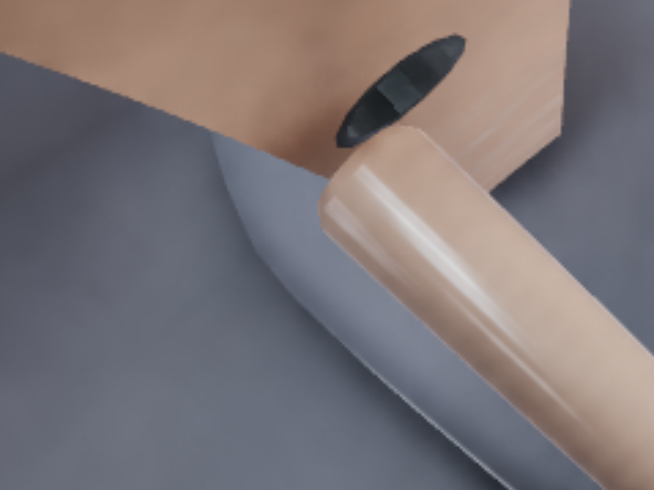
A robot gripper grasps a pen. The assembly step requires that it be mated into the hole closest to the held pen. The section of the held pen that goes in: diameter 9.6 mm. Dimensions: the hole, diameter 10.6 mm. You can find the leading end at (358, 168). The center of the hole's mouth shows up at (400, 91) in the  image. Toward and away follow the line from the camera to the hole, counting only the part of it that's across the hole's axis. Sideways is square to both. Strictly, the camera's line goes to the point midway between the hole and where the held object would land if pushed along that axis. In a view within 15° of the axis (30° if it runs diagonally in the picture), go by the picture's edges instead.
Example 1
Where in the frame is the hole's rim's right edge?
(454, 48)
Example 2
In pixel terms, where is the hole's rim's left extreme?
(348, 137)
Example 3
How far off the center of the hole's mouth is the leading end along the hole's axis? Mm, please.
4.8 mm
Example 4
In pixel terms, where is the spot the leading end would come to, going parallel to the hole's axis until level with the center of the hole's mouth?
(318, 122)
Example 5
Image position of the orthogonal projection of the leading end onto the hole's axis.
(436, 132)
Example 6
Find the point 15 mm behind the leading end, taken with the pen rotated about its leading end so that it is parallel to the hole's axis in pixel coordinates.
(490, 318)
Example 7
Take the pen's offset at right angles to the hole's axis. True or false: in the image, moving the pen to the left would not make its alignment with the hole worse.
False
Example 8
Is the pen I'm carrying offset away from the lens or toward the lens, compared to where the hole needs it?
It's offset toward the lens.
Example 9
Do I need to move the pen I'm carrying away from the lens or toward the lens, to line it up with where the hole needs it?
I need to move it away from the lens.
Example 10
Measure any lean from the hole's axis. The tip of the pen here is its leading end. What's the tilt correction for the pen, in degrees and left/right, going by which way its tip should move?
4.8° right
